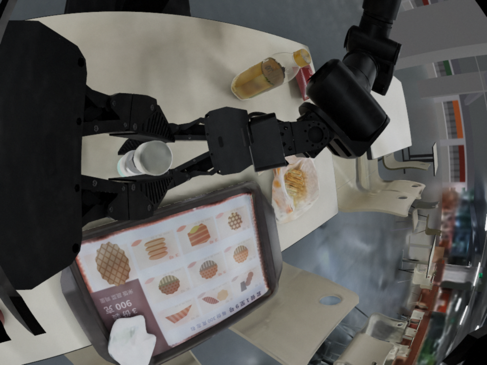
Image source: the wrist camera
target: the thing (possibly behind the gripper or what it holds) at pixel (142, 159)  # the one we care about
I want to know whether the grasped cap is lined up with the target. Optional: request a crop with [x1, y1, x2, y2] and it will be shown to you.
[100, 120, 200, 220]
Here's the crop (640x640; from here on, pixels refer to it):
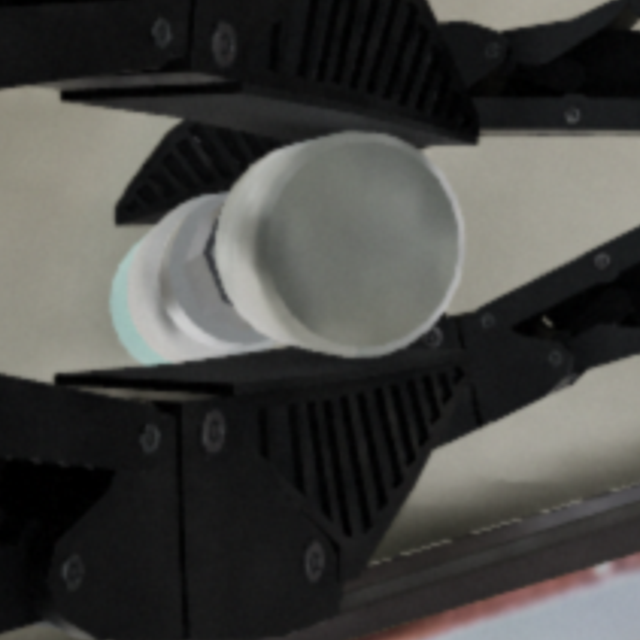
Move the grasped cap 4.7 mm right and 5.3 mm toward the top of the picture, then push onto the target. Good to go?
Not yet. Swing the grasped cap's rear end 7° toward the top of the picture, pivoting on its leading end. Then make that move, and slide it straight on.
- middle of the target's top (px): (269, 252)
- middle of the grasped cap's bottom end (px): (312, 244)
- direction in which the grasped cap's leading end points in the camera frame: [-0.64, -0.09, 0.77]
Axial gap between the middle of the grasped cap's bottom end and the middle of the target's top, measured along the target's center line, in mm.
Hard to tell from nearly end-on: about 48 to 76 mm. A side view would help.
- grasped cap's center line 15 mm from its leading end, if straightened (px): (339, 231)
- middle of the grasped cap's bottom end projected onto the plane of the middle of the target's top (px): (243, 280)
